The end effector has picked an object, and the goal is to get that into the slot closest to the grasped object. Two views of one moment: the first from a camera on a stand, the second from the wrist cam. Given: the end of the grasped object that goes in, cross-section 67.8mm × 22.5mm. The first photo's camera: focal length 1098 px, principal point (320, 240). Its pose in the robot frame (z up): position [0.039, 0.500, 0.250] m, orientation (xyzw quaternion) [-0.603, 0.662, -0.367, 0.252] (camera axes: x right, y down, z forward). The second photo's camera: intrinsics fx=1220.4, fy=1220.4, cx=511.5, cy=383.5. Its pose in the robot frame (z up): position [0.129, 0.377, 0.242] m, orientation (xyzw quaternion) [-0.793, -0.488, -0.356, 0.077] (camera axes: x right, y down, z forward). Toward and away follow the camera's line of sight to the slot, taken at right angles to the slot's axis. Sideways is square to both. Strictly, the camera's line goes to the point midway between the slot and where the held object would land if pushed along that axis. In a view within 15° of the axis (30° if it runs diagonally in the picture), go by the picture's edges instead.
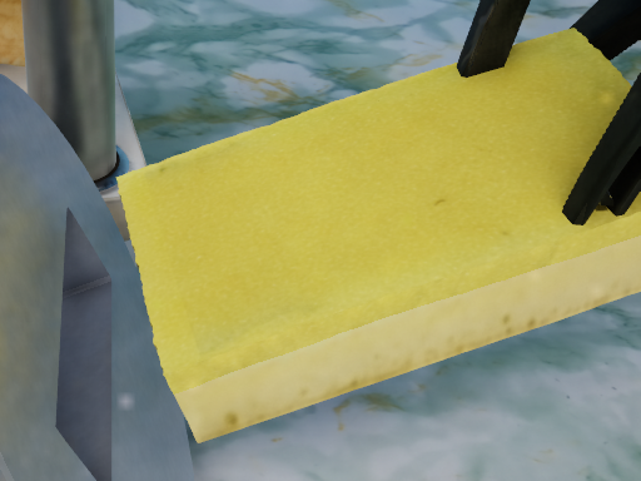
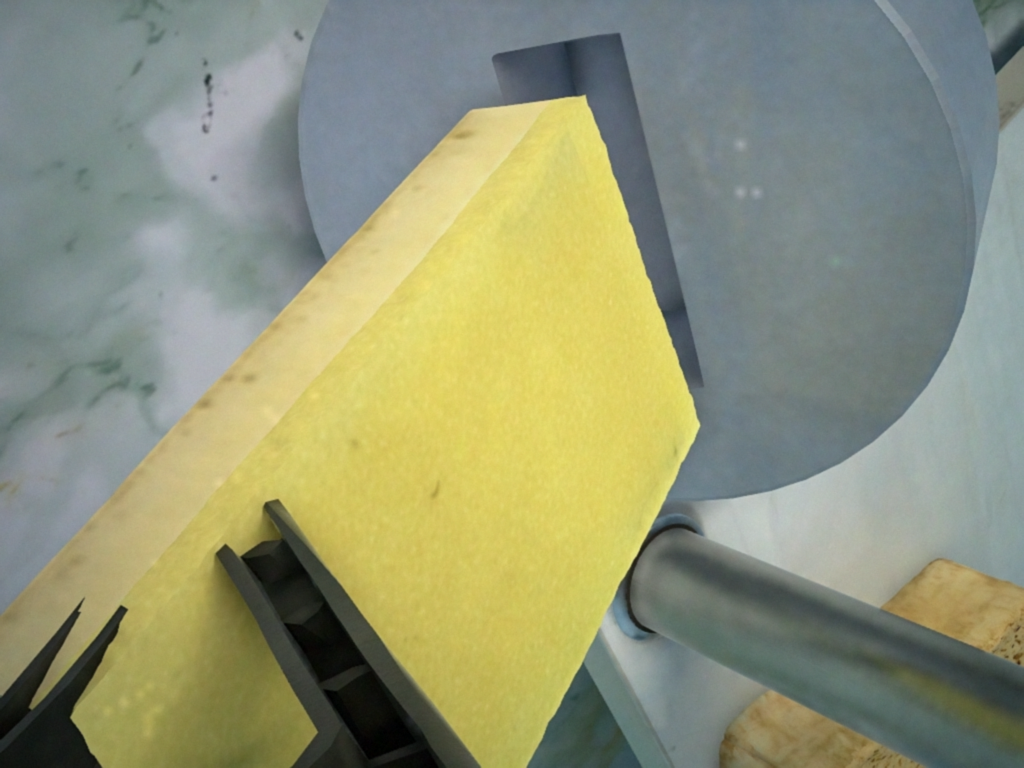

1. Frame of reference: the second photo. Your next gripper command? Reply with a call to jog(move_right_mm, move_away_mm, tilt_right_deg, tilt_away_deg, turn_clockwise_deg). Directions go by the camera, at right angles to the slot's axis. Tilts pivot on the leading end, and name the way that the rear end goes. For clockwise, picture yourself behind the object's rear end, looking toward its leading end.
jog(-3.4, 2.8, 0, -10, 1)
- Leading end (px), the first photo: (149, 301)
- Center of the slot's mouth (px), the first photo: (87, 341)
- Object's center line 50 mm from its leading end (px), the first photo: (370, 226)
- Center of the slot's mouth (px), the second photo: (602, 228)
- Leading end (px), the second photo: (595, 274)
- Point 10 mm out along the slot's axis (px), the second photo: (583, 255)
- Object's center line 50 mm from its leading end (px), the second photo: (451, 483)
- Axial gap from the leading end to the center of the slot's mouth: 16.4 mm
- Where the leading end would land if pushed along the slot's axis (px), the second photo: (626, 229)
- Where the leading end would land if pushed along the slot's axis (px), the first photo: (78, 326)
